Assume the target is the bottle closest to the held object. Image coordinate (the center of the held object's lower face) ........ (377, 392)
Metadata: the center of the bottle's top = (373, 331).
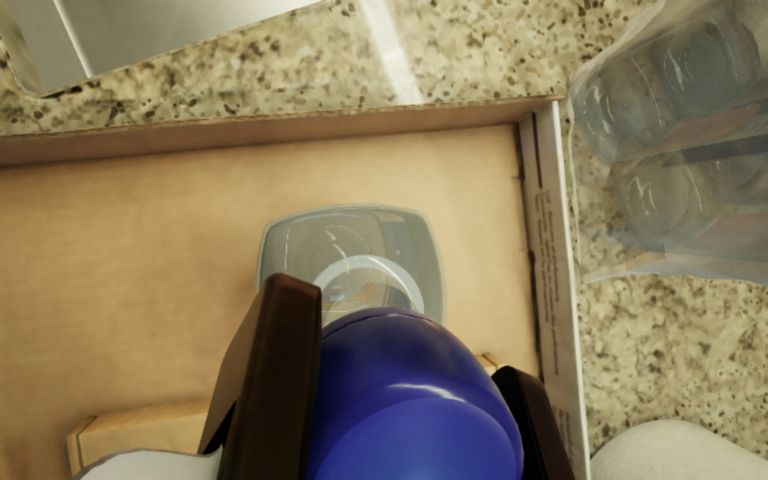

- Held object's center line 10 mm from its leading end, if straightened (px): (387, 417)
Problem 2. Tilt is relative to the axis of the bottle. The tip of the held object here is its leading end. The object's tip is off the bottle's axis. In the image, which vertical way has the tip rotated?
Up
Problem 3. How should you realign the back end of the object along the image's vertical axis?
Tilt it up
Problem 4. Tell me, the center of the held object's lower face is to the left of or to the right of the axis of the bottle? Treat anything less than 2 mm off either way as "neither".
Left
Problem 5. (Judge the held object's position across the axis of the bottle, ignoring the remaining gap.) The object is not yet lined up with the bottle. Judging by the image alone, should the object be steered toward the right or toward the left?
Toward the right
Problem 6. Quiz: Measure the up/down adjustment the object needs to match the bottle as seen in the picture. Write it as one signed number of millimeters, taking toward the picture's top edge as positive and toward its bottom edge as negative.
+1.3 mm
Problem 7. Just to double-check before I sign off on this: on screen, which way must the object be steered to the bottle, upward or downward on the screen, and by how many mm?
Upward, 1.3 mm
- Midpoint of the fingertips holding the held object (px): (391, 360)
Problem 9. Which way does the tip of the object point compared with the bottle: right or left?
Left
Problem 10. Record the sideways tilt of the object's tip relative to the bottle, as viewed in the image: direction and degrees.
Left, 4.3°
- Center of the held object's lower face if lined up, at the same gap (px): (404, 382)
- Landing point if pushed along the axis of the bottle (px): (354, 338)
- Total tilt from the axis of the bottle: 12.7 deg
